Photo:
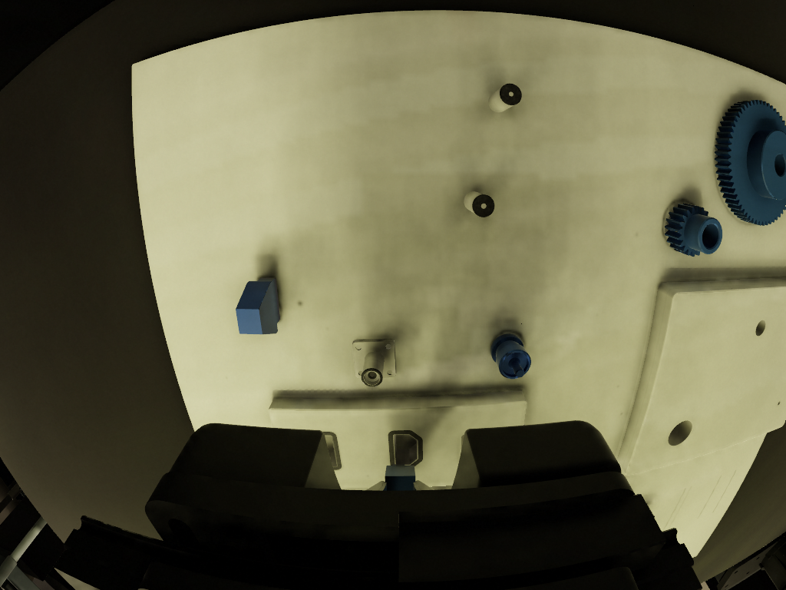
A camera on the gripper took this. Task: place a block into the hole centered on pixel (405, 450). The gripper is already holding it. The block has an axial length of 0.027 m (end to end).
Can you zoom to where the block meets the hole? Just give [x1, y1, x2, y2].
[330, 410, 460, 540]
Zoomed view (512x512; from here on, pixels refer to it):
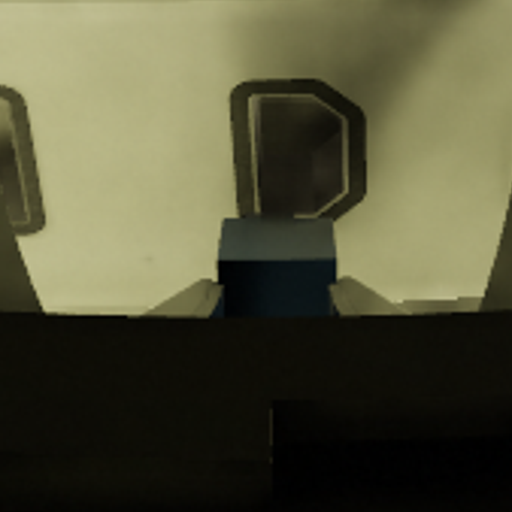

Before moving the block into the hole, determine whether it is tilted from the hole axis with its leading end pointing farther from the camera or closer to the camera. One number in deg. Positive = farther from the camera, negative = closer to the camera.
+28

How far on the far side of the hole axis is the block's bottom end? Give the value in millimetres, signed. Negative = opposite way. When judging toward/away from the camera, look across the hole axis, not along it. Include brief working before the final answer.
Leading end at (278, 278), hole at (299, 158)
Gap along the axis ≈ 7.3 mm
Pushed straight in, it lands at (279, 236)
Its miss has a component of 77.5 px farther from the camera
Scale that way ≈ 6.02 px/mm
Offset = 77.5 / 6.02 = 12.9 mm
So: +12.9

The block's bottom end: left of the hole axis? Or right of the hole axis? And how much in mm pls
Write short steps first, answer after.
Leading end at (278, 278), hole at (299, 158)
Gap along the axis ≈ 7.3 mm
Pushed straight in, it lands at (279, 236)
Its miss has a component of 20.2 px left
Scale that way ≈ 8.42 px/mm
Offset = 20.2 / 8.42 = 2.4 mm
So: 2.4 mm left
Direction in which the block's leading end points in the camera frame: [0.02, 0.17, 0.99]
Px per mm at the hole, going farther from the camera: 6.3
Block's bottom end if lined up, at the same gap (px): (299, 200)
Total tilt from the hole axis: 28 deg
